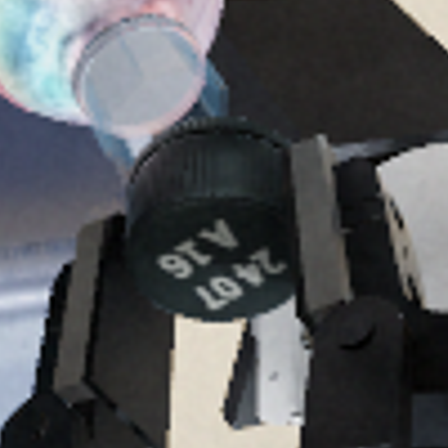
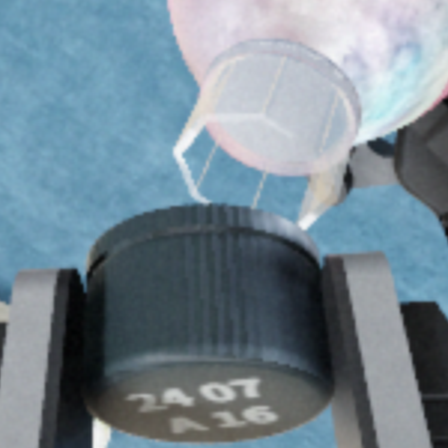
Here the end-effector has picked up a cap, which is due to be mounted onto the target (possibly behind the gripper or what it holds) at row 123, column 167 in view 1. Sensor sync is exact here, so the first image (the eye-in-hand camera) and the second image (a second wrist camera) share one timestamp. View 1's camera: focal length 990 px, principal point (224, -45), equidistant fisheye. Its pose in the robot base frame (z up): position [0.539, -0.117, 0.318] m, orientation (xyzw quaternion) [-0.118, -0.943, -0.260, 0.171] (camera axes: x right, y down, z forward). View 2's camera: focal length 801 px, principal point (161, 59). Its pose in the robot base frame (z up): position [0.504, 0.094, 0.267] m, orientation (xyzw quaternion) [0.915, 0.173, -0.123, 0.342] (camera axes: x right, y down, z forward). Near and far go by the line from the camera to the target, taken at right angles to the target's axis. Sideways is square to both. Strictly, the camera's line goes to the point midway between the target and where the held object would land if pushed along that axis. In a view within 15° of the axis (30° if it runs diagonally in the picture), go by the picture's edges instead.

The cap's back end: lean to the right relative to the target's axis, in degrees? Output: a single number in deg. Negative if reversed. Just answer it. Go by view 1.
-20.1
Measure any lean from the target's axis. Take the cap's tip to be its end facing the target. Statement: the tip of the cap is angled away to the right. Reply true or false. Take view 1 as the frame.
true
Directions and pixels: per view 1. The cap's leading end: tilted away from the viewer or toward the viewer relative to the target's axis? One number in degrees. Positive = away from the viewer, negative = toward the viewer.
9.9
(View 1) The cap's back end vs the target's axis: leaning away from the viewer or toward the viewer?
Toward
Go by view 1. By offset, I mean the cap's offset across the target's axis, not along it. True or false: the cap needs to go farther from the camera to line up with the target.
False
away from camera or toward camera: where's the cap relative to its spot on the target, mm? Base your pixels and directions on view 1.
away from camera, 1 mm
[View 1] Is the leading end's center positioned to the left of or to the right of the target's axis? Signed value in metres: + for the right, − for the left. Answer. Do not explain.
0.002
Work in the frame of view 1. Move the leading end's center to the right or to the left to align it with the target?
Left
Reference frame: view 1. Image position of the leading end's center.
(219, 187)
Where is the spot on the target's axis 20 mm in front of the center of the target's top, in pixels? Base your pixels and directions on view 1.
(207, 191)
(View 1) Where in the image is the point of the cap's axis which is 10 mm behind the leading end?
(219, 227)
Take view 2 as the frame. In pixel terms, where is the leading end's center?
(202, 264)
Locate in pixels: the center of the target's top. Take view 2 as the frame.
(253, 175)
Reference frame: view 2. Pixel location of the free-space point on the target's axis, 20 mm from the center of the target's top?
(214, 278)
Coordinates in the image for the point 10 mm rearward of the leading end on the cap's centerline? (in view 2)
(205, 337)
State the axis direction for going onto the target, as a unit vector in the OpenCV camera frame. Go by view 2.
[0.34, -0.58, 0.74]
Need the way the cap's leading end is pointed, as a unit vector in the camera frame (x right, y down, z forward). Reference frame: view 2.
[0.00, -0.74, 0.67]
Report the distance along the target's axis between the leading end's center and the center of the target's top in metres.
0.019 m
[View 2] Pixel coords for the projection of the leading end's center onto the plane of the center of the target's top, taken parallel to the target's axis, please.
(241, 165)
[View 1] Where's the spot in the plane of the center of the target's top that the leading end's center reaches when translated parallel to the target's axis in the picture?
(179, 122)
